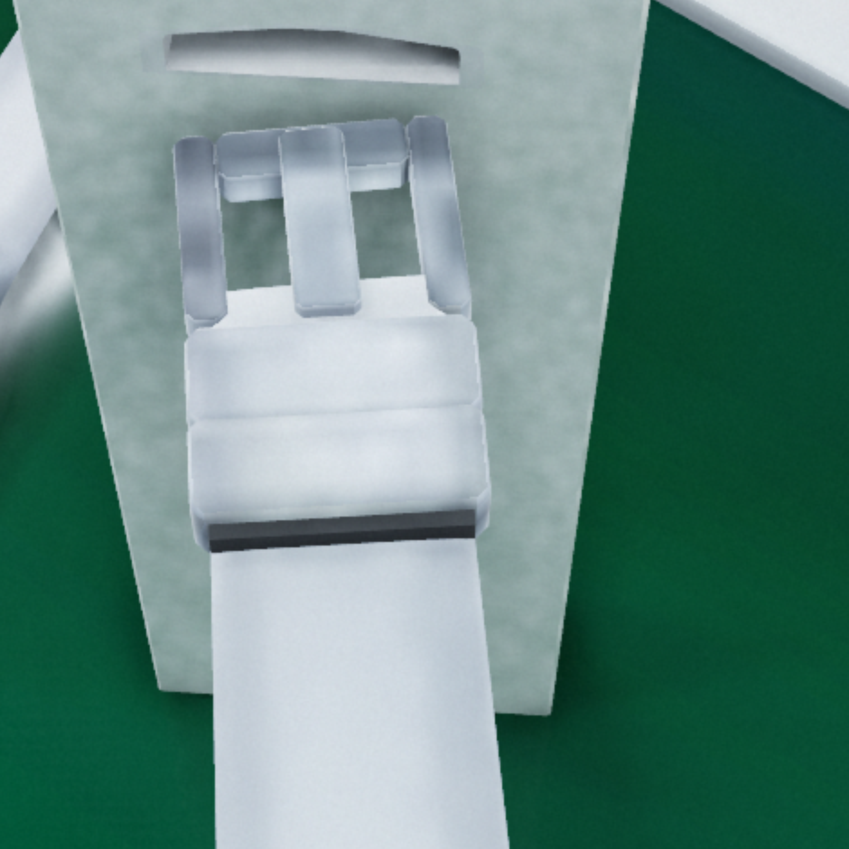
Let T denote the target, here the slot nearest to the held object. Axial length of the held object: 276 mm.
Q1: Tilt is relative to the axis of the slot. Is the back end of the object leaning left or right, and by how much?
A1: Right, 7.4°
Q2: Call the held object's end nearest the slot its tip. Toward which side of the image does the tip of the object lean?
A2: Left
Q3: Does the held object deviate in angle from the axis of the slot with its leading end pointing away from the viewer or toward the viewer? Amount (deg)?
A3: 0.1° toward
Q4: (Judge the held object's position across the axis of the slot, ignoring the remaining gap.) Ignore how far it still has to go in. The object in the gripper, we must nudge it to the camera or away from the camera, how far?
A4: To the camera, 3.4 mm.
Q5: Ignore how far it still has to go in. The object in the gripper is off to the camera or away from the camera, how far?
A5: Away from the camera, 3.4 mm.
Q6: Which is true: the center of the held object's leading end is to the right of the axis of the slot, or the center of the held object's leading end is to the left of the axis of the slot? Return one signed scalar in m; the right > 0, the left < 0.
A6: 0.0008
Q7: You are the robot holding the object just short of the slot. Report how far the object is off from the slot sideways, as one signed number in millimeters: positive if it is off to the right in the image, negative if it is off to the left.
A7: +0.8 mm
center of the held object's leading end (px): (312,127)
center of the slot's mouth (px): (311,53)
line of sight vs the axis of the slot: 44.2°
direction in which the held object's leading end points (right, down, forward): [-0.05, -0.91, 0.40]
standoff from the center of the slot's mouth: 0.0038 m
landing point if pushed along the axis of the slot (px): (317,89)
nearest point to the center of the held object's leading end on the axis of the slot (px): (306,92)
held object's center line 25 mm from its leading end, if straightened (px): (279,399)
